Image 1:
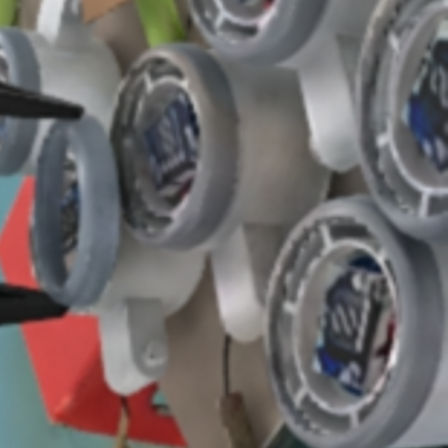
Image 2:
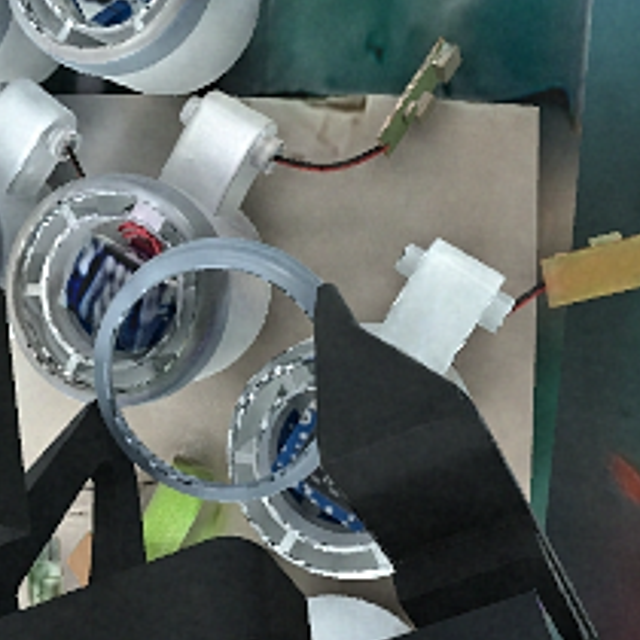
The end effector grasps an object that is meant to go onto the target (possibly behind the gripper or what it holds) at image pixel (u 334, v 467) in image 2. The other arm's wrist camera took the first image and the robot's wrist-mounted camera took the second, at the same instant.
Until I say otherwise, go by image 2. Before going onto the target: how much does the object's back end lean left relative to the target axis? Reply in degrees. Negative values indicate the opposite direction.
-8.5

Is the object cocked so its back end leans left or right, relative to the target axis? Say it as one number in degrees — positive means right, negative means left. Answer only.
8.5

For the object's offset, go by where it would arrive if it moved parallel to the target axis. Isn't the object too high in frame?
Yes

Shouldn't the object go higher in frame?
No

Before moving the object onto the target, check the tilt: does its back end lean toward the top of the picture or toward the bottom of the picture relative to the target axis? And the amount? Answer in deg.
7.2° down

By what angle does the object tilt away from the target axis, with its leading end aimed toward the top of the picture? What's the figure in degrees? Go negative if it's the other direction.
7.2
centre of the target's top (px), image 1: [60, 229]
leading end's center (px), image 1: [87, 210]
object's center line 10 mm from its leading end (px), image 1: [59, 210]
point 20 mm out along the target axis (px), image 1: [11, 226]
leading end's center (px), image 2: [226, 366]
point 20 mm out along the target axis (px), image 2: [314, 491]
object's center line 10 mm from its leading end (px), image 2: [217, 378]
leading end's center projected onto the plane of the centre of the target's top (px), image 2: [237, 361]
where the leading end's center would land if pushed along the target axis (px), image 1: [107, 211]

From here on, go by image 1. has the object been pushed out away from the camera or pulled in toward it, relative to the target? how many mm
pulled in toward the camera, 32.6 mm
